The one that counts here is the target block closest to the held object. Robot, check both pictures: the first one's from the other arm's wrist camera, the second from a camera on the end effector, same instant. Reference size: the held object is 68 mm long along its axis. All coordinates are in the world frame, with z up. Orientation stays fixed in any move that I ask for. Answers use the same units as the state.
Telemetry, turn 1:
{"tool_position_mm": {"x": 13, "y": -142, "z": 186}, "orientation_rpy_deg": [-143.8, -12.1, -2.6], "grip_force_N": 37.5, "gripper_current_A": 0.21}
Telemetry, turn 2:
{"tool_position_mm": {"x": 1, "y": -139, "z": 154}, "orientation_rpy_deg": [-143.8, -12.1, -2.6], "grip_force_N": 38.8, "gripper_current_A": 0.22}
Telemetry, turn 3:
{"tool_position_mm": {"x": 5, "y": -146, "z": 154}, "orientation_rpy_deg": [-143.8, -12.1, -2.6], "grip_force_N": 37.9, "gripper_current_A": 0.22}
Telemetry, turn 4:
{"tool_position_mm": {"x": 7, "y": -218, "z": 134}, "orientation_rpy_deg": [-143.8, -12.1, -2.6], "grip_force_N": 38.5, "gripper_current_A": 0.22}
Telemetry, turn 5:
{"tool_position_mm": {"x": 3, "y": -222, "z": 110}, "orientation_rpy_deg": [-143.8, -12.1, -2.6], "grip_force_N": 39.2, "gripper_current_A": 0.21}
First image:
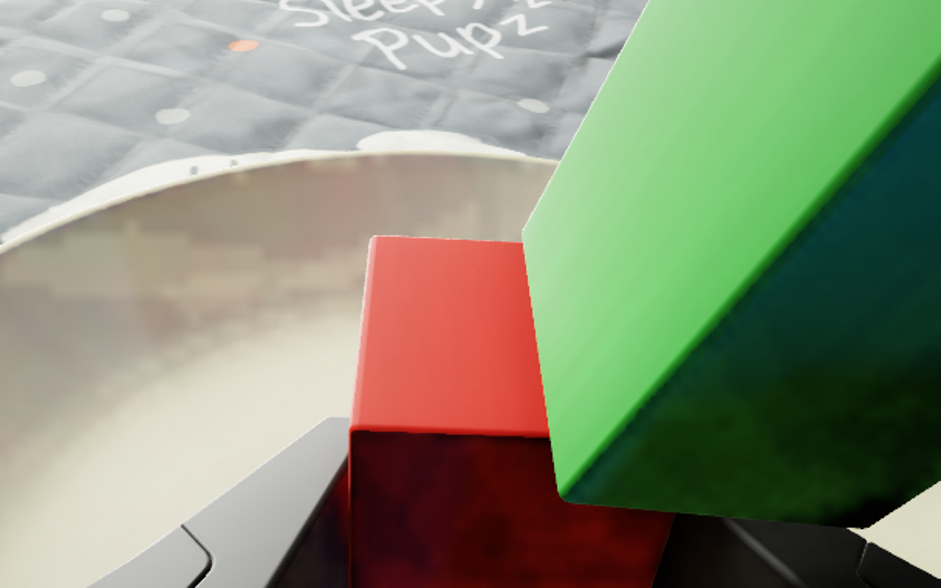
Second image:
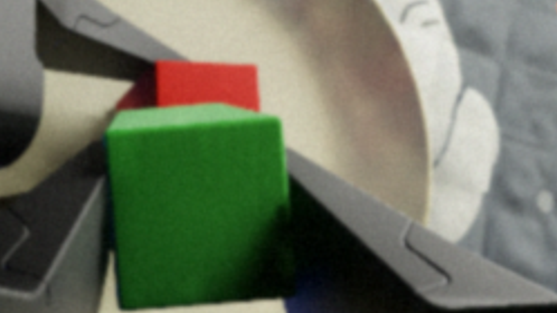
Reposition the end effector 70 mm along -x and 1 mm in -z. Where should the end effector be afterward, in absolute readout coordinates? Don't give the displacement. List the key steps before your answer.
Now at {"x": 3, "y": -222, "z": 110}
Move by {"x": -70, "y": 0, "z": -1}
x: 3 - 70 = -67
y: -222 + 0 = -222
z: 110 - 1 = 109
Answer: {"x": -67, "y": -222, "z": 109}
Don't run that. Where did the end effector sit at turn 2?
{"x": 1, "y": -139, "z": 154}
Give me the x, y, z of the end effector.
{"x": 3, "y": -222, "z": 110}
